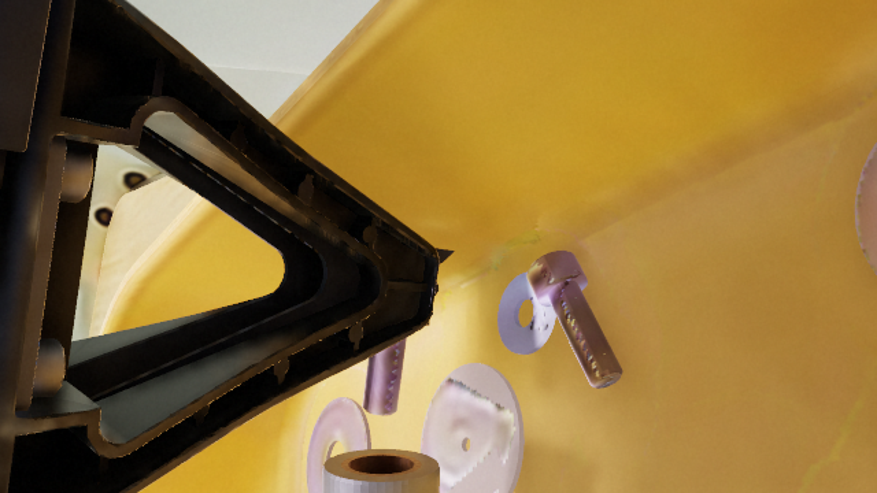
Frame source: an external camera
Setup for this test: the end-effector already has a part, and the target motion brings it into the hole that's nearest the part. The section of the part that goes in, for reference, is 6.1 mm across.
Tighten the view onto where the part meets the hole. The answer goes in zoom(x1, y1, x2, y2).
zoom(270, 293, 470, 493)
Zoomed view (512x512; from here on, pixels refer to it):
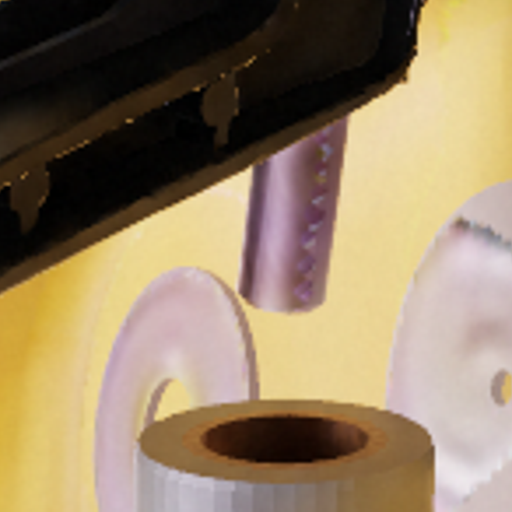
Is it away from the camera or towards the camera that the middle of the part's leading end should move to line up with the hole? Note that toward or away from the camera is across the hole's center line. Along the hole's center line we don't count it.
Towards
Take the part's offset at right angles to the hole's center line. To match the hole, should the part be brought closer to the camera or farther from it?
Closer
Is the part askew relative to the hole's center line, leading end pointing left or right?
Left
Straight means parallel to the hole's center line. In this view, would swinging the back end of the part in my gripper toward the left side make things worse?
No
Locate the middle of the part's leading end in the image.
(279, 303)
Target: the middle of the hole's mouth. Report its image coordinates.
(285, 438)
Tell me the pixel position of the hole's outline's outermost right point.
(370, 438)
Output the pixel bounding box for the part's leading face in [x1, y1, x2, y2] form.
[234, 291, 323, 316]
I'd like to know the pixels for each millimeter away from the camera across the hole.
4.4
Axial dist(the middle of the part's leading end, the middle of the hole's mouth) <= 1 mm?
No
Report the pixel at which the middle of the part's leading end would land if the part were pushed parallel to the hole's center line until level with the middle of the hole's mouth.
(278, 408)
